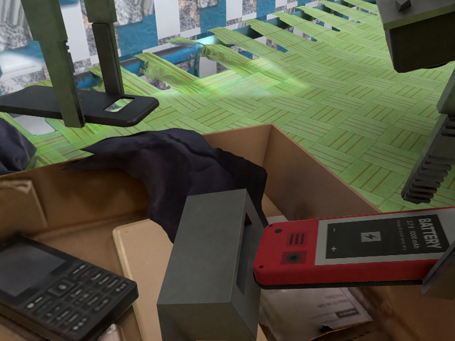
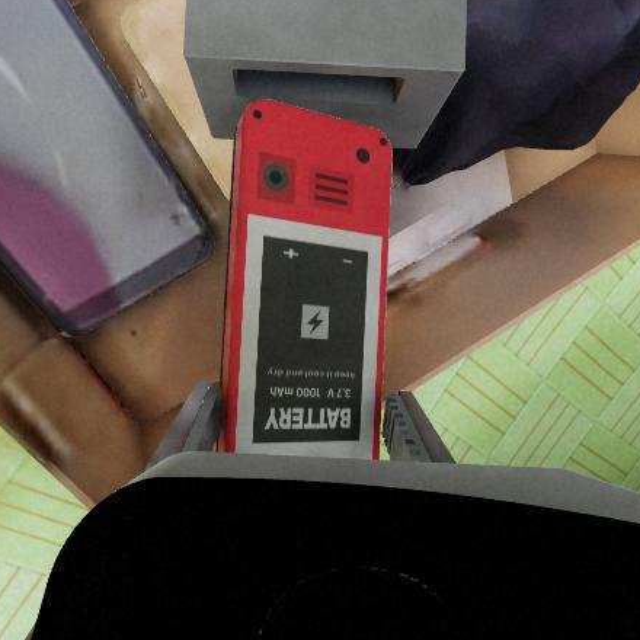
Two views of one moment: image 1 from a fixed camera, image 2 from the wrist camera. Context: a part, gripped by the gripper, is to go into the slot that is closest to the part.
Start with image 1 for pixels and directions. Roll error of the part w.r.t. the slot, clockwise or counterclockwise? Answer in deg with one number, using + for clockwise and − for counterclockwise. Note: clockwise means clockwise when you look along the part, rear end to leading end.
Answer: 21
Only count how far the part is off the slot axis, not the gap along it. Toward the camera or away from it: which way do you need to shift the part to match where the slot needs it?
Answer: Toward
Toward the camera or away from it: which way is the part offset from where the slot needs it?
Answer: Away
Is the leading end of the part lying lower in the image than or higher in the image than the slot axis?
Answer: Lower
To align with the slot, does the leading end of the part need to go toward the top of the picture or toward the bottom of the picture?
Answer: Up
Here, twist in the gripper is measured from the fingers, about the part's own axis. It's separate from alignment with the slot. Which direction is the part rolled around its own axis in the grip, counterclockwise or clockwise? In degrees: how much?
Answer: 21 degrees clockwise
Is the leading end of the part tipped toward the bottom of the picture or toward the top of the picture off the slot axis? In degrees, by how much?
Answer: 0 degrees
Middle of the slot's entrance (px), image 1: [244, 251]
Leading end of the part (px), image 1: [260, 254]
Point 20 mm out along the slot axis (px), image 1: [280, 248]
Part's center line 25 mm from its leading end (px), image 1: [305, 251]
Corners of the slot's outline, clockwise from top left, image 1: [246, 211], [252, 224], [243, 296], [235, 283]
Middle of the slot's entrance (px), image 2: [317, 87]
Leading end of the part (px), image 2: [316, 122]
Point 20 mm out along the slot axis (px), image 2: [314, 157]
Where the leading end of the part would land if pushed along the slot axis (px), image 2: [317, 96]
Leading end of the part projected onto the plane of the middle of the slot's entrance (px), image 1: [247, 255]
